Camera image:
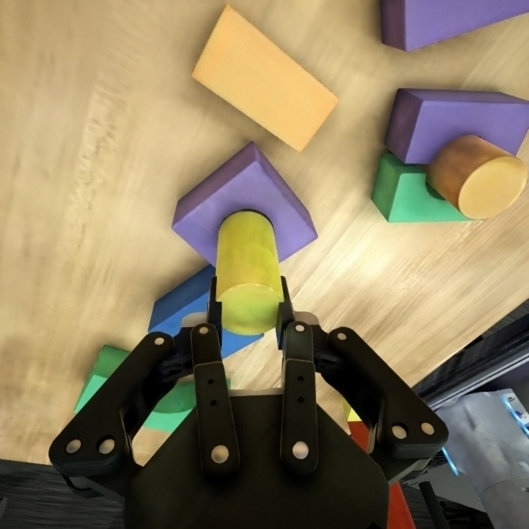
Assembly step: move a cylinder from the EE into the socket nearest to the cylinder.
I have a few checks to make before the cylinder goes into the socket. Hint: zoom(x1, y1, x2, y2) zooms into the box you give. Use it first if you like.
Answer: zoom(160, 140, 350, 330)
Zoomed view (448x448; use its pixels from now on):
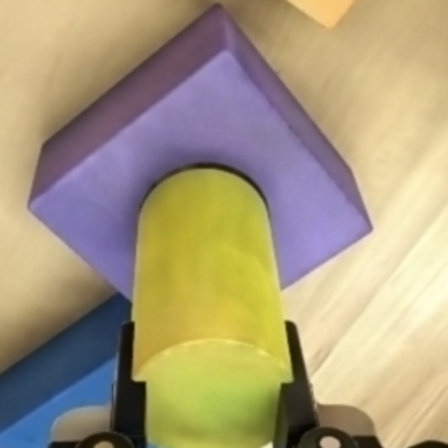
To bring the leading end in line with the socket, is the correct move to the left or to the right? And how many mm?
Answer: 0 mm
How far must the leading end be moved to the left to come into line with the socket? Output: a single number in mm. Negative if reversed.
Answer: 0
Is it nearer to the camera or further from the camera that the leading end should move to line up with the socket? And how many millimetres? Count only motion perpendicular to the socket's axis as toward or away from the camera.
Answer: further, 2 mm
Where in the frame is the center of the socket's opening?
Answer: [204, 220]
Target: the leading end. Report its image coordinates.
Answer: [203, 224]
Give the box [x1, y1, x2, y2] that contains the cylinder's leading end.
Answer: [139, 167, 268, 276]
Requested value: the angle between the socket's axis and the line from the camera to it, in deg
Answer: 32.3 degrees
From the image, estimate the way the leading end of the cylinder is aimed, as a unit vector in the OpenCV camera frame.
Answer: [-0.07, -0.61, 0.79]
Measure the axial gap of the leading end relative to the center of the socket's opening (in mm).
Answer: 5 mm
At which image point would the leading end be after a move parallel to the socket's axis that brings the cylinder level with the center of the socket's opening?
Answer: [203, 215]
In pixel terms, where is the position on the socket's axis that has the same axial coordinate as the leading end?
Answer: [205, 229]
